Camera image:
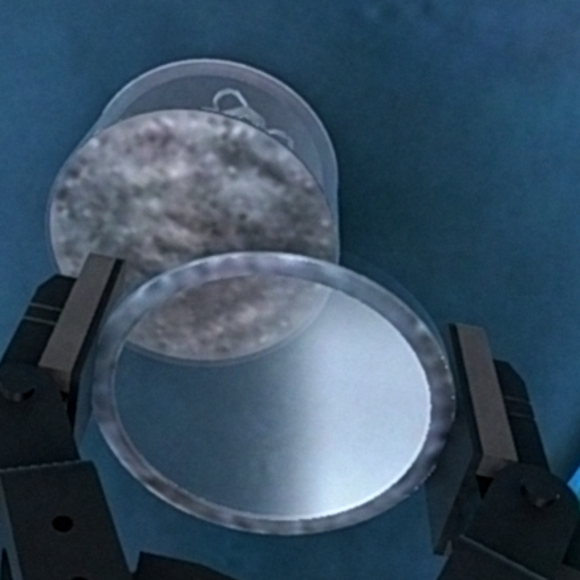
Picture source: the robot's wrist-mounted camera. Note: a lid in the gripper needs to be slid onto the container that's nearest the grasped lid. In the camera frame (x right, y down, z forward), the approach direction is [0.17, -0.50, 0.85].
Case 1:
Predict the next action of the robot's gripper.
Move the lid 20.0 mm to the left and 5.1 mm toward the viewer. Then push it straight on.
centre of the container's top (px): (189, 243)
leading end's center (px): (269, 384)
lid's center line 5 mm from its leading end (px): (267, 403)
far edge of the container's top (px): (167, 358)
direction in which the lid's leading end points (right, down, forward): [0.15, -0.51, 0.84]
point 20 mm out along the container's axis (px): (171, 300)
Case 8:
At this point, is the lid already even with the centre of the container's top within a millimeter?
no
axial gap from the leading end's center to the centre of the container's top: 30.2 mm
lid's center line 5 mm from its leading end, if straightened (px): (266, 402)
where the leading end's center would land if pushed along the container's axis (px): (284, 288)
